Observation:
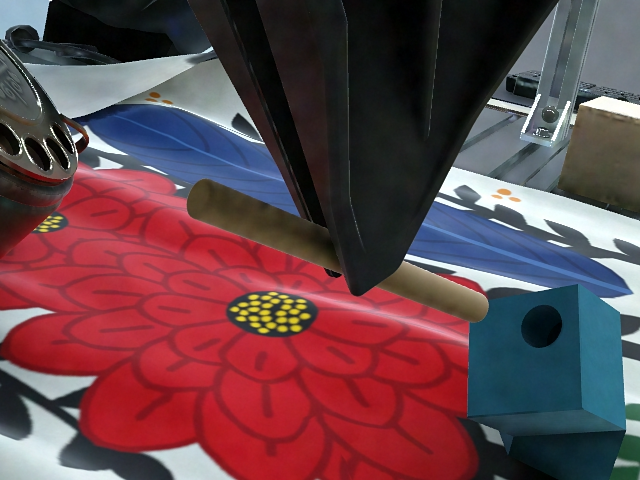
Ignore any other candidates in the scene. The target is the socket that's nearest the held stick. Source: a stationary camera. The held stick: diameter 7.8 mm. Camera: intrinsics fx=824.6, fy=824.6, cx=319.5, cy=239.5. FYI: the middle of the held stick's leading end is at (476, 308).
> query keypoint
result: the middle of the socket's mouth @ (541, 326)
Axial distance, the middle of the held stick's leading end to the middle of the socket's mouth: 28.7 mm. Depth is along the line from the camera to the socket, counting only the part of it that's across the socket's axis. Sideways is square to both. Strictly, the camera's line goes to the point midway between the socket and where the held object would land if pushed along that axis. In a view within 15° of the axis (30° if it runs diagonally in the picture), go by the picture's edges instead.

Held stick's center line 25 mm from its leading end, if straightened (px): (418, 275)
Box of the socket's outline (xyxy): [521, 304, 562, 348]
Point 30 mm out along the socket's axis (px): (483, 291)
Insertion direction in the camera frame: [0.66, 0.36, 0.66]
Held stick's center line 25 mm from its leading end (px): (415, 284)
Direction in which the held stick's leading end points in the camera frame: [0.69, 0.28, 0.66]
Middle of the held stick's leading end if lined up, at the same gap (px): (485, 293)

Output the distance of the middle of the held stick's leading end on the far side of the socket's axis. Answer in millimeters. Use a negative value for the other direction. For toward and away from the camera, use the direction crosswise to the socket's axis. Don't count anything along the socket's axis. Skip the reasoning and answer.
0.1

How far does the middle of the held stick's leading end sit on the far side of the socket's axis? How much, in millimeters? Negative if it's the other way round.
0.1
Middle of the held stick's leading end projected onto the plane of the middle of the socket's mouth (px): (532, 339)
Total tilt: 5°
